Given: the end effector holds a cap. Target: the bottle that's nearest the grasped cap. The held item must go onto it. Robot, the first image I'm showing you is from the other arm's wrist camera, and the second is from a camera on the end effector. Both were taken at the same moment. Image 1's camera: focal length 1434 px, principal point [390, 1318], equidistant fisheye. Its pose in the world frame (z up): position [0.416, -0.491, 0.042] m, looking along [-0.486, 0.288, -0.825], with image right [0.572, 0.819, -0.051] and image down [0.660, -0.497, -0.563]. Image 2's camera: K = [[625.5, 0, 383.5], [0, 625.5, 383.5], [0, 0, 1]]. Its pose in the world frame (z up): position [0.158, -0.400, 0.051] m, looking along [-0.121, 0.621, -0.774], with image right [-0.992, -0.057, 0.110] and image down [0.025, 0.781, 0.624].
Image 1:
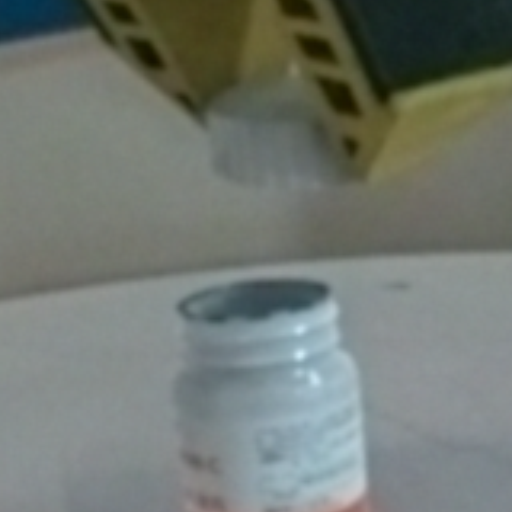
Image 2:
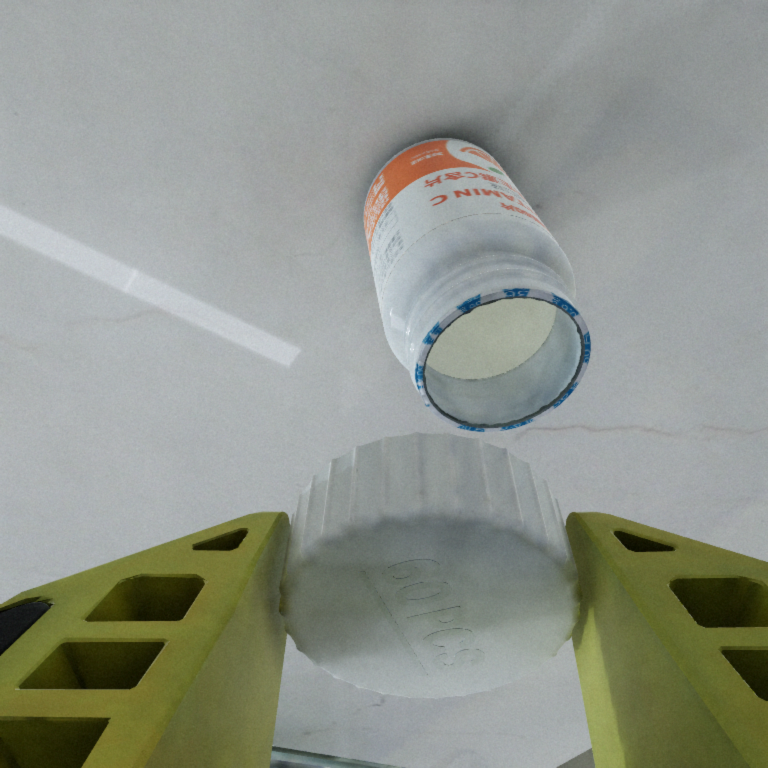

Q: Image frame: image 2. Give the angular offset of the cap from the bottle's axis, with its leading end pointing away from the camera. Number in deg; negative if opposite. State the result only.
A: 6.7
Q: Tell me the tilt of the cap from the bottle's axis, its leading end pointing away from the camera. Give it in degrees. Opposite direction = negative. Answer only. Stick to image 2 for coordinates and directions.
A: 6.7
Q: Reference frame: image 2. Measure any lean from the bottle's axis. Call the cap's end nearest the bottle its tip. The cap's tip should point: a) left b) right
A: a
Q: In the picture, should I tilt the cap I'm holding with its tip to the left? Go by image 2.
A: Yes
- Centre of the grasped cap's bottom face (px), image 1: [314, 158]
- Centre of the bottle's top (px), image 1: [254, 297]
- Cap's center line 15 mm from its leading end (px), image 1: [309, 95]
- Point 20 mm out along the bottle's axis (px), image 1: [245, 217]
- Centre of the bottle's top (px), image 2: [504, 367]
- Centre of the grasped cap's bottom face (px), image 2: [425, 535]
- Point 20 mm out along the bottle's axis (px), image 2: [533, 437]
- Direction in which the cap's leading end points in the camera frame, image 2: [0.02, -0.56, 0.83]
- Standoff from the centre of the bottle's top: 35.1 mm
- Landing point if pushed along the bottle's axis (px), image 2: [397, 393]
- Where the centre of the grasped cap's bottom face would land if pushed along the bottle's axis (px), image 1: [326, 306]
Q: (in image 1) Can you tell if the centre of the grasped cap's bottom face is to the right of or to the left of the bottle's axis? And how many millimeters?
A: Right, 15.7 mm
